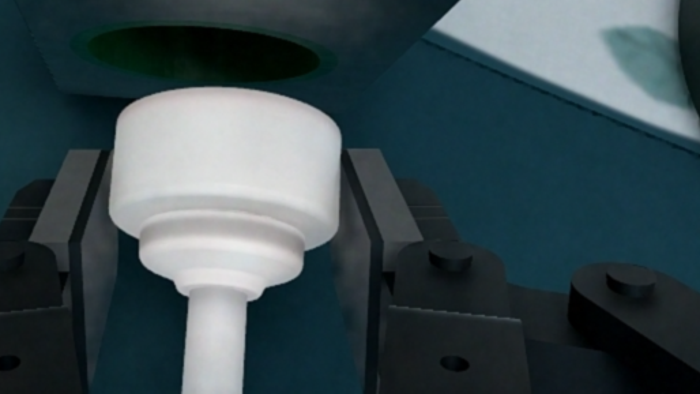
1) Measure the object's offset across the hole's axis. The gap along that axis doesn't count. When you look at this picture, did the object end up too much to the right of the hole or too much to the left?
right

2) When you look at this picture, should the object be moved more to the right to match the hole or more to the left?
left

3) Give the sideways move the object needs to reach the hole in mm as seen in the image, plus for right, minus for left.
-4.7 mm

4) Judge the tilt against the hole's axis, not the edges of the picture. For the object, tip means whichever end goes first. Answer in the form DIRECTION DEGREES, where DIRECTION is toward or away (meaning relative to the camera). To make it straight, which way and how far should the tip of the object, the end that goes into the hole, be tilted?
toward 13

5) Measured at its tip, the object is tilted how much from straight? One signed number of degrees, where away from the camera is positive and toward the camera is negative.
+13°

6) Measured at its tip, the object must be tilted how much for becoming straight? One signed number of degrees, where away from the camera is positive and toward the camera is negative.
-13°
